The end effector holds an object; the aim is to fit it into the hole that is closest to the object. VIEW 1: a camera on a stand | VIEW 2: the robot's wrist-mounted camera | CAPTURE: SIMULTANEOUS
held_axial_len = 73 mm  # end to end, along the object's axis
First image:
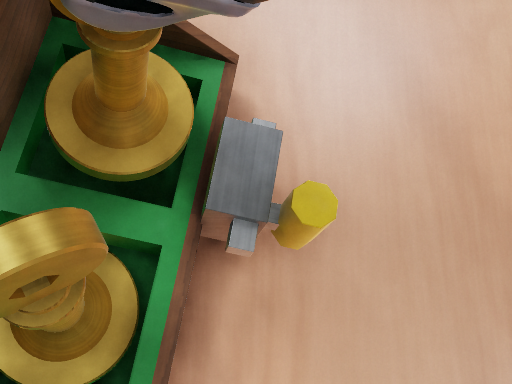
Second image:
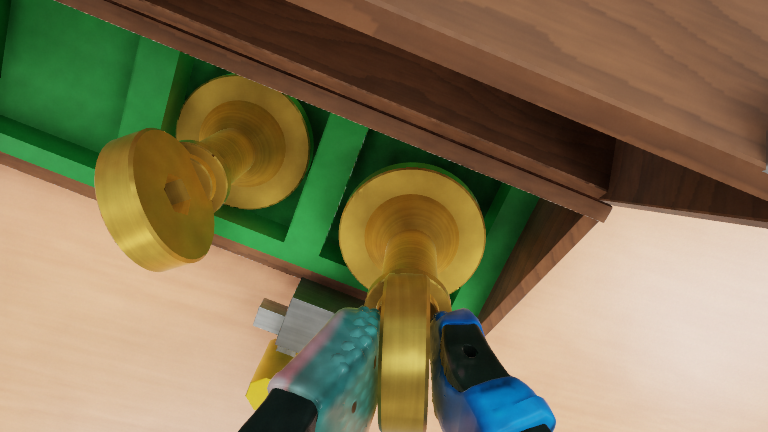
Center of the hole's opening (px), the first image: (115, 123)
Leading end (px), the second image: (412, 230)
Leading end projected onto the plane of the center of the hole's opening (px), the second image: (412, 225)
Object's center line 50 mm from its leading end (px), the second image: (406, 325)
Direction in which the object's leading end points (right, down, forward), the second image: [0.07, -0.34, 0.94]
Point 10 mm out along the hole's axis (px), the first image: (113, 106)
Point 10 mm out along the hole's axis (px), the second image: (412, 232)
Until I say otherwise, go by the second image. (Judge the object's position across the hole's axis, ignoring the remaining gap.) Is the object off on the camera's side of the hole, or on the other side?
the other side
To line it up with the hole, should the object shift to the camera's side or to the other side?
the camera's side
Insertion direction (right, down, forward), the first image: [-0.20, 0.34, 0.92]
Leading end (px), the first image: (121, 116)
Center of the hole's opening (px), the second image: (413, 219)
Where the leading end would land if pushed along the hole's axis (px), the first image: (121, 123)
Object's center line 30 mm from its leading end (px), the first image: (120, 56)
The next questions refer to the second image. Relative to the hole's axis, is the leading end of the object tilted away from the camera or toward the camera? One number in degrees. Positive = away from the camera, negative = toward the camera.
-1
